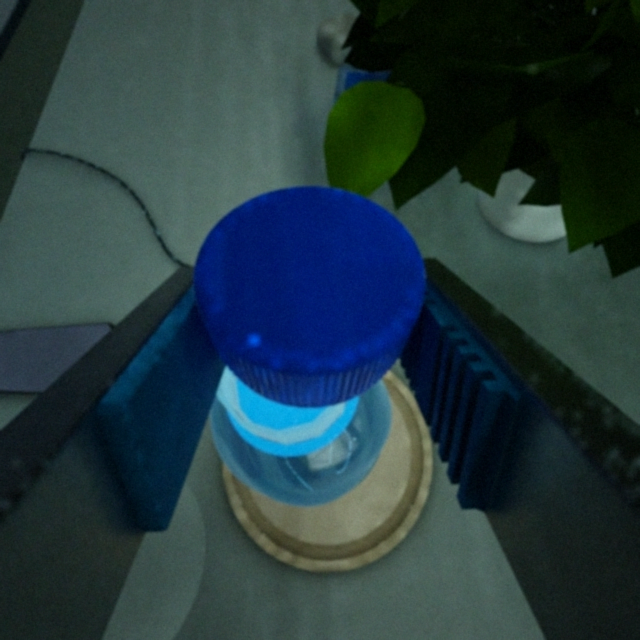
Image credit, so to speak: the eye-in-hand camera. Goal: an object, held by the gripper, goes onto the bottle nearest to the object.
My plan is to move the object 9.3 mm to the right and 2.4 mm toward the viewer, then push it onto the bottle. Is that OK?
Not yet. That move goes the wrong way. Tilt the object's back end 5° to the left and 3° toward the viewer, pivoting on its bottom. Move the object 9.3 mm to the left and 2.4 mm toward the viewer. Then slide it straight on.
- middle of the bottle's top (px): (282, 363)
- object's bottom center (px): (310, 319)
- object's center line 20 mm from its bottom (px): (310, 262)
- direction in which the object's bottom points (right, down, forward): [-0.02, 0.50, 0.87]
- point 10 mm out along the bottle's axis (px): (276, 349)
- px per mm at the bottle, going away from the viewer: 3.7
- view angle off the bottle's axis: 20°
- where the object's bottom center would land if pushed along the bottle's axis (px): (314, 344)
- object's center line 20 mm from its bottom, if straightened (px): (302, 270)
